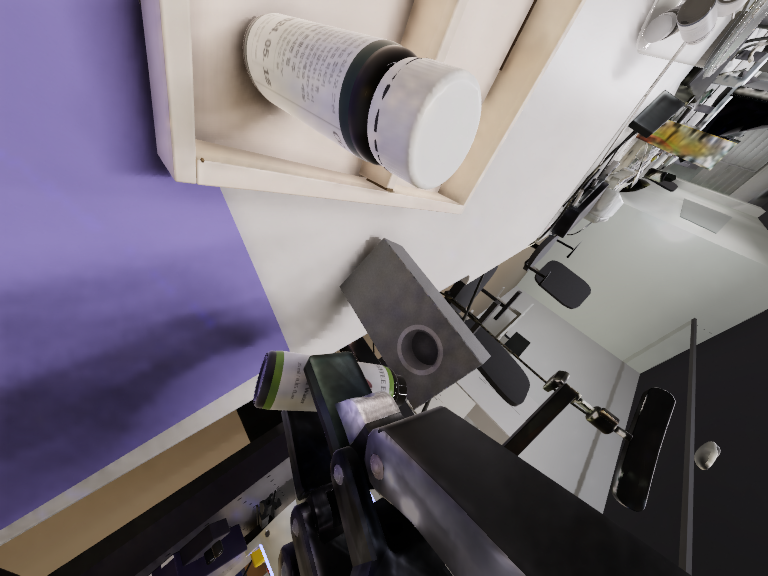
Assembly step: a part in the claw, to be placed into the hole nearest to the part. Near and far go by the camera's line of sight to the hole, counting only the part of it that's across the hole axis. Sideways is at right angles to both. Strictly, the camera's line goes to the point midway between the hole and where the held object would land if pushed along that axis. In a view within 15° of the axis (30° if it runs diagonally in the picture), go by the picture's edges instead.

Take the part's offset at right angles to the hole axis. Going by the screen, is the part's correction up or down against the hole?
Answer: The correction is up on the screen.
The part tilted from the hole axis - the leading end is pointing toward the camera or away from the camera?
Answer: Toward
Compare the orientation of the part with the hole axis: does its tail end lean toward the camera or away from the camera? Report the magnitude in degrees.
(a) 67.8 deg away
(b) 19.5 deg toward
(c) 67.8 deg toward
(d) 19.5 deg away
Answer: d
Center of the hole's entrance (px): (418, 349)
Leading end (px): (398, 390)
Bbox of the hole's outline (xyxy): [401, 329, 437, 370]
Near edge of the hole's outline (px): (435, 341)
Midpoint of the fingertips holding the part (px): (316, 379)
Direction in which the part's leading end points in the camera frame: [0.85, 0.27, 0.46]
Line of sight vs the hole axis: 25.8 deg
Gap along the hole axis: 28.9 mm
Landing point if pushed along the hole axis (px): (419, 377)
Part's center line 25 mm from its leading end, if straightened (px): (372, 405)
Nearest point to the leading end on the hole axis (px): (397, 357)
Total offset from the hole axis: 17.9 mm
